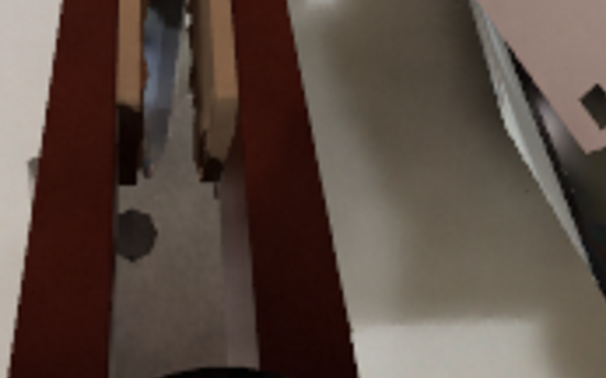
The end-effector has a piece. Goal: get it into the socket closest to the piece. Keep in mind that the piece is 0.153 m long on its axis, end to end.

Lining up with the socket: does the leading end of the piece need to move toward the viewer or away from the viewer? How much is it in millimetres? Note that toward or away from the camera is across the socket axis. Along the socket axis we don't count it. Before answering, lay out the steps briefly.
Leading end at (148, 175), socket at (132, 234)
Gap along the axis ≈ 14.2 mm
Pushed straight in, it lands at (145, 214)
Its miss has a component of 20.1 px away from the viewer
Scale that way ≈ 5.46 px/mm
Offset = 20.1 / 5.46 = 3.7 mm
So: toward, 3.7 mm
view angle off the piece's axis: 28°
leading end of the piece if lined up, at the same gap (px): (134, 195)
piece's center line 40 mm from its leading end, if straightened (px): (155, 38)
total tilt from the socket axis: 0°
